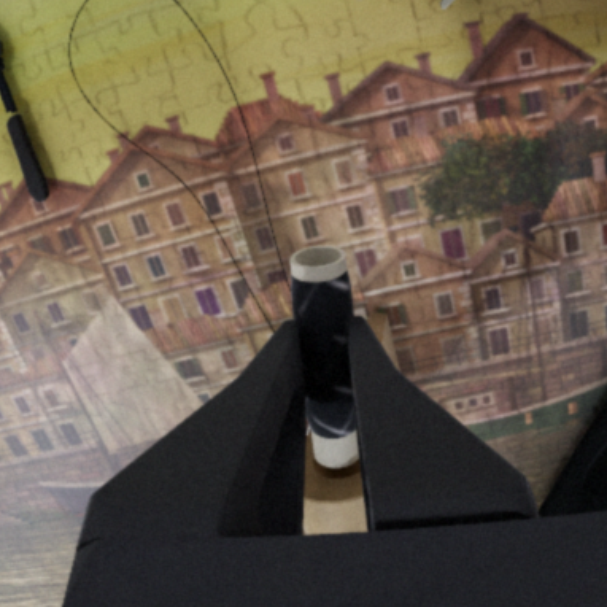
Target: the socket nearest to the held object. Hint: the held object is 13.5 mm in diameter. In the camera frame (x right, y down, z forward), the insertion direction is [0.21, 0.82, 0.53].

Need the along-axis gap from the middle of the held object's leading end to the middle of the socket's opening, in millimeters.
3.4 mm
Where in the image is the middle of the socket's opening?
(343, 457)
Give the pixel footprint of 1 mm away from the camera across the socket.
2.5
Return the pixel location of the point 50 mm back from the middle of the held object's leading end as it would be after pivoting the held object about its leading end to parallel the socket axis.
(281, 271)
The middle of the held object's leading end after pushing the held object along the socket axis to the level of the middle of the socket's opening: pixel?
(341, 462)
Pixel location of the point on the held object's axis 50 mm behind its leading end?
(318, 266)
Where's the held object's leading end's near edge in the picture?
(342, 467)
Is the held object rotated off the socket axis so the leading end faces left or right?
left
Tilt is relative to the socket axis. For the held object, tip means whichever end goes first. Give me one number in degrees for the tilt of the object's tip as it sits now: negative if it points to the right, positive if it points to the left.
+9°
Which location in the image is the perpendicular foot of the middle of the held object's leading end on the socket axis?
(340, 447)
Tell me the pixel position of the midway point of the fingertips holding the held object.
(326, 339)
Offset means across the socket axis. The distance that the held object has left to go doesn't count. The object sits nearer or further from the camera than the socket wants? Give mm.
Nearer, 1.8 mm.
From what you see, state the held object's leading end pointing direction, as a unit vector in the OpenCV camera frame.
[0.05, 0.85, 0.53]
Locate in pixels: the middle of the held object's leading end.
(337, 452)
